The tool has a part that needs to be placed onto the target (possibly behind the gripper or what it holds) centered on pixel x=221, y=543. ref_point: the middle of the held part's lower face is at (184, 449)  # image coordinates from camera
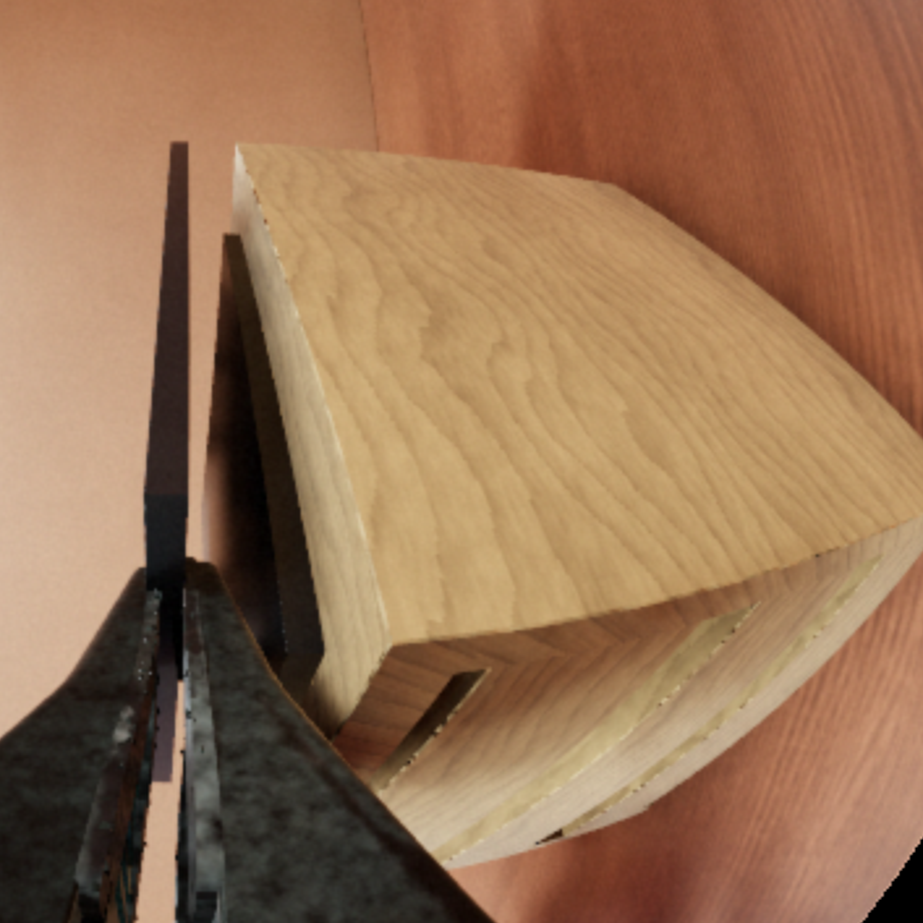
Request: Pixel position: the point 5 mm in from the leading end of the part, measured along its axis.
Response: (163, 448)
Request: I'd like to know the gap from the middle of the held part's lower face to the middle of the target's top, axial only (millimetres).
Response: 10.5 mm
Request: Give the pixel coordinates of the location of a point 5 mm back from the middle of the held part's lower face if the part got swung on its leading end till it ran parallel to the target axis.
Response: (163, 448)
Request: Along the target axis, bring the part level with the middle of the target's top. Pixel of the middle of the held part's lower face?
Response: (227, 450)
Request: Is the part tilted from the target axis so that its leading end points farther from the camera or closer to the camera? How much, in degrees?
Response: closer, 2°
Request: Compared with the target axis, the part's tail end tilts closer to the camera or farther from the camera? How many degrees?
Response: farther, 2°
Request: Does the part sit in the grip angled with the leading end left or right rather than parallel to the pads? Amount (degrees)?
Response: Hard to tell from this view: somewhere between 75° right and 105° right. I'd look again from closer, or from another side.
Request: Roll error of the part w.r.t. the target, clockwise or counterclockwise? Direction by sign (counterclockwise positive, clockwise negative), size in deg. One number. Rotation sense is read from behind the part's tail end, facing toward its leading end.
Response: -2
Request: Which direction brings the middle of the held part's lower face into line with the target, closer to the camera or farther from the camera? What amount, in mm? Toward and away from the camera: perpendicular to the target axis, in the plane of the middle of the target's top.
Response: Unclear from this view: somewhere between 0.0 mm and 23.0 mm farther. I'd look again from closer, or from another side.
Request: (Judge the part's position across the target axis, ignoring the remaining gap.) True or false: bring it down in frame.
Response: True
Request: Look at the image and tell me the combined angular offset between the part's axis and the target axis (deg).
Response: 2°
